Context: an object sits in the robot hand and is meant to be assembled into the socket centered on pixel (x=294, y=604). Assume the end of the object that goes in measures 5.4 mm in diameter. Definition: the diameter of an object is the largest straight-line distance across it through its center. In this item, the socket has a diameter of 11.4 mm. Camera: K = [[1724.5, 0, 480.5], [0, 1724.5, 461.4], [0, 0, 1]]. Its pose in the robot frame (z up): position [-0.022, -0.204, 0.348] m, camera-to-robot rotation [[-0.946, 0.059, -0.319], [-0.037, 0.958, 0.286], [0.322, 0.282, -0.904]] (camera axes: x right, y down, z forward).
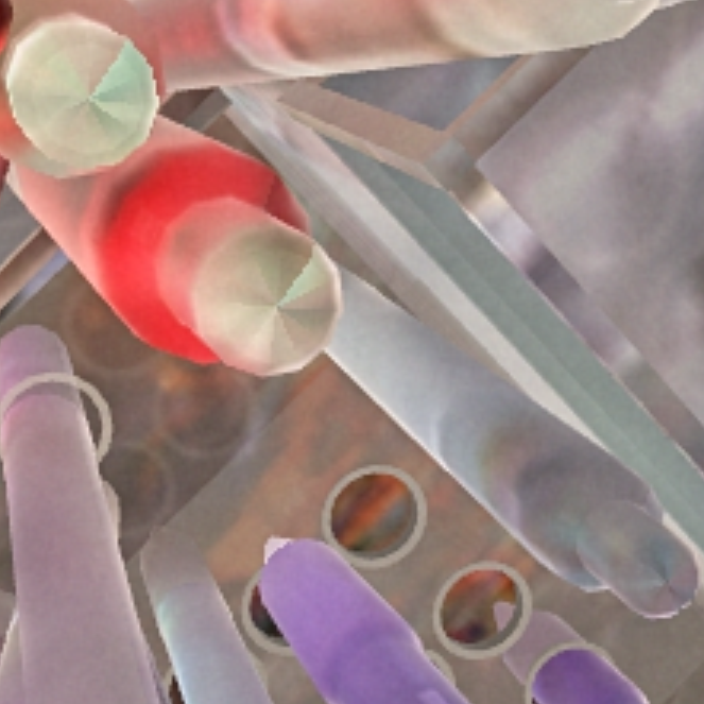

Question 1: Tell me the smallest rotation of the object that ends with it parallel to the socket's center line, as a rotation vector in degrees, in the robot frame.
[-2, 1, 0]
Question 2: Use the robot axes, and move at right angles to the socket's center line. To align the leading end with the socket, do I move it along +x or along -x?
-x
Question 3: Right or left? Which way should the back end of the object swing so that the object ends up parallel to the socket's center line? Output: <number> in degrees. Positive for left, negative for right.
+1
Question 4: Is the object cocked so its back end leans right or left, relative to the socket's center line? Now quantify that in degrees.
Right, 1°
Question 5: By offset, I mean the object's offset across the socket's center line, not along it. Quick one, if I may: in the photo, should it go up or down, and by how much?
Down, 9.2 mm
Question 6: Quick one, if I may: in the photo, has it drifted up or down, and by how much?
Up, 9.2 mm
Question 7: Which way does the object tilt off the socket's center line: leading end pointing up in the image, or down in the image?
Down
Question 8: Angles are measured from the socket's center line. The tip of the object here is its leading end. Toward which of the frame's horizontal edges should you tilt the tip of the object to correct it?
Toward the top edge
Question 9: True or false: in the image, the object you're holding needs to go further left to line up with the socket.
False
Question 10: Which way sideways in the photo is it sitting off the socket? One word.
left
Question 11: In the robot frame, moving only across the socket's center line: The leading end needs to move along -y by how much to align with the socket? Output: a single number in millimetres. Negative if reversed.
-9.1
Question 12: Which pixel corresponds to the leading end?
(271, 542)
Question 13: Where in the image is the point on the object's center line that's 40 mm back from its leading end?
(360, 653)
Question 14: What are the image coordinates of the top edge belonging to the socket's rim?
(293, 561)
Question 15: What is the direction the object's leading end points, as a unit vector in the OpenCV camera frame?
[-0.34, -0.24, 0.91]
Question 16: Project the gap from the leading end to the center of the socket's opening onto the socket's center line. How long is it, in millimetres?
1.4 mm
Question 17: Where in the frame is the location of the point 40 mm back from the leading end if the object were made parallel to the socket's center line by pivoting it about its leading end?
(354, 668)
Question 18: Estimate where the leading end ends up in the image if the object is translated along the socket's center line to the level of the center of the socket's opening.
(269, 538)
